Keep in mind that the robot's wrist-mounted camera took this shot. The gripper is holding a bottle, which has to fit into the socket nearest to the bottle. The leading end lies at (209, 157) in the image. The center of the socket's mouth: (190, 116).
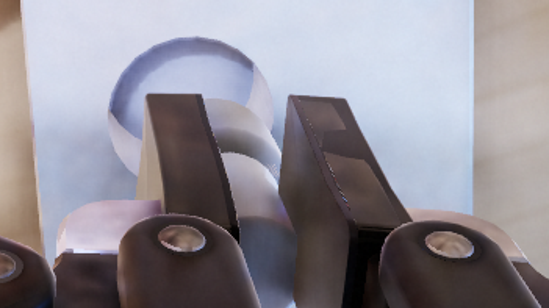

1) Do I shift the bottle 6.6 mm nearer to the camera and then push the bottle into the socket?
Yes. It's already straight, so go ahead.
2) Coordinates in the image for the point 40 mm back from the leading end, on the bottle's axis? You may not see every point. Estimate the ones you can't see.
(248, 266)
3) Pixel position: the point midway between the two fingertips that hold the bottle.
(239, 162)
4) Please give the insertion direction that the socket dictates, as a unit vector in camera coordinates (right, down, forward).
[-0.01, -0.26, 0.97]
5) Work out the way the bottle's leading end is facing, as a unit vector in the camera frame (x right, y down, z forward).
[-0.01, -0.23, 0.97]
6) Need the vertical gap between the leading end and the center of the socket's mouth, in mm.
1.9 mm
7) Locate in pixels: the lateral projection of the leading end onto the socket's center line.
(191, 120)
